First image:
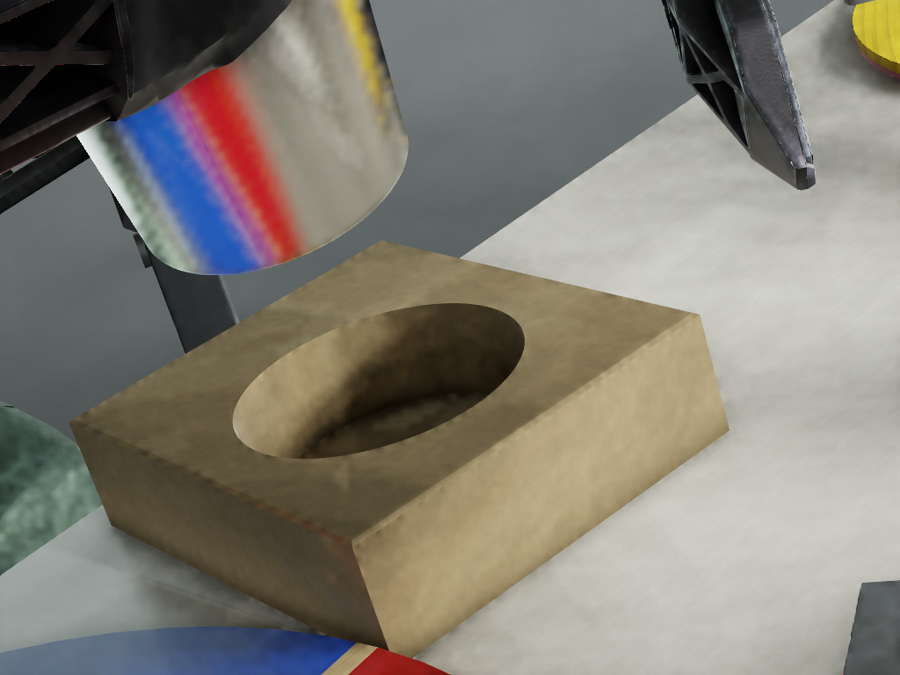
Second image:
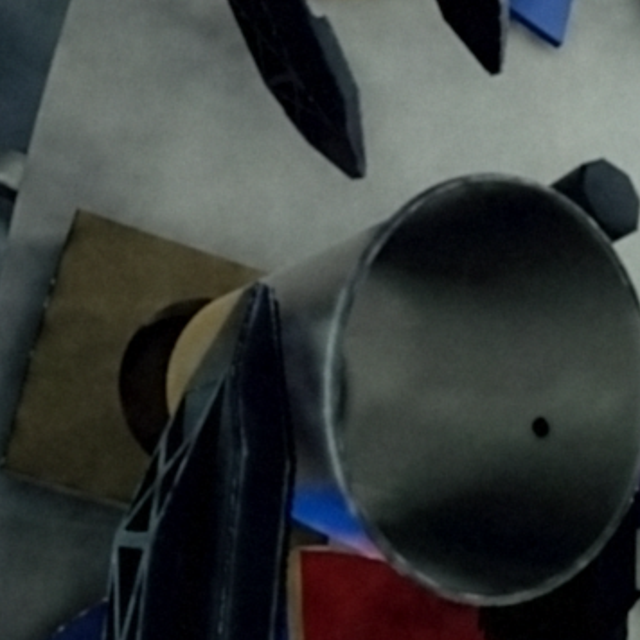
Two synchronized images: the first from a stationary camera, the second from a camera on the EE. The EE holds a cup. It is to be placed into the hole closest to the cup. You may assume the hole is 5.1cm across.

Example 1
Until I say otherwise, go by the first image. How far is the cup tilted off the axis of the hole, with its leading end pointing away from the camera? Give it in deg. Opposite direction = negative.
12

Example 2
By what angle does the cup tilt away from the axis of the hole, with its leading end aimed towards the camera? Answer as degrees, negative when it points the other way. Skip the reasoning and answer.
-12

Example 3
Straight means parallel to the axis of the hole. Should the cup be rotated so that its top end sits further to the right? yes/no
yes

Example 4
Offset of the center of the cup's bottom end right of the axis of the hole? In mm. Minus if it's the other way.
-6

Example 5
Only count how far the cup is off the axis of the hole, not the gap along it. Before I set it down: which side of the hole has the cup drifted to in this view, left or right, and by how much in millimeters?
Left, 6 millimeters

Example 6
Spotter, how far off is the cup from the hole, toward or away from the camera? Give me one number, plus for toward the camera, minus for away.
+4 mm

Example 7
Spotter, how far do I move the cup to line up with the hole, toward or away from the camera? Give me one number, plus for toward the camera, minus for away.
-4 mm

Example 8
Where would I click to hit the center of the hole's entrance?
(377, 376)

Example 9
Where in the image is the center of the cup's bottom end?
(277, 188)

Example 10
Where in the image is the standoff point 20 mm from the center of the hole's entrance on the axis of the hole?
(342, 271)

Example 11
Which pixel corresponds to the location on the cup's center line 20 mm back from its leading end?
(230, 84)

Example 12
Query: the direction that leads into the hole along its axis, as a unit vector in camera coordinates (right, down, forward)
[0.28, 0.87, 0.41]

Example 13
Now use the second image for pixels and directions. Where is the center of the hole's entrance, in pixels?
(213, 389)

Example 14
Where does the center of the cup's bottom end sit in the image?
(260, 389)

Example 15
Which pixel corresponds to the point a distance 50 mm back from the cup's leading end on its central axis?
(389, 390)

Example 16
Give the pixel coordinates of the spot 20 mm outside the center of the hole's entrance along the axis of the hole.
(236, 374)

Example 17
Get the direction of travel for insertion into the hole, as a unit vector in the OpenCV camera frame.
[-0.46, 0.44, 0.77]

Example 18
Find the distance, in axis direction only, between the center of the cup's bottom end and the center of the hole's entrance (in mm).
39 mm

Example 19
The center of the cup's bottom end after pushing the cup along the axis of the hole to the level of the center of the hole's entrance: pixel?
(211, 414)

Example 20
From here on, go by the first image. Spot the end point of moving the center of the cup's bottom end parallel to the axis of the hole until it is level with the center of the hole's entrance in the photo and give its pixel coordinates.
(349, 397)

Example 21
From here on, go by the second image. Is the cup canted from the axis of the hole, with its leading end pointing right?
No
